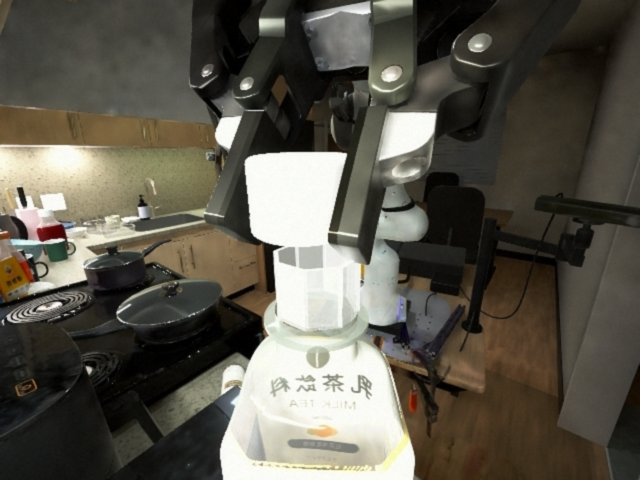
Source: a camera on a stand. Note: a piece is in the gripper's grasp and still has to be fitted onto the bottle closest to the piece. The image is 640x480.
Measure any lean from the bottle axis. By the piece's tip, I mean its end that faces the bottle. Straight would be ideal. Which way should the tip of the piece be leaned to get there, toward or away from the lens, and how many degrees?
Toward the lens, 7°
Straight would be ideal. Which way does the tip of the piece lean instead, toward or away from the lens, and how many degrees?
Away from the lens, 7°
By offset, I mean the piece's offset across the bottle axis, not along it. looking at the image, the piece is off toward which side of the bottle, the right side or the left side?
the left side
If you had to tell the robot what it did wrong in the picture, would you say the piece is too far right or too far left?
I'd say it's too far left.
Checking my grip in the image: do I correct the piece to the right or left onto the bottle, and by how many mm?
Right, 3.5 mm
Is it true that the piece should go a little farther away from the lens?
No
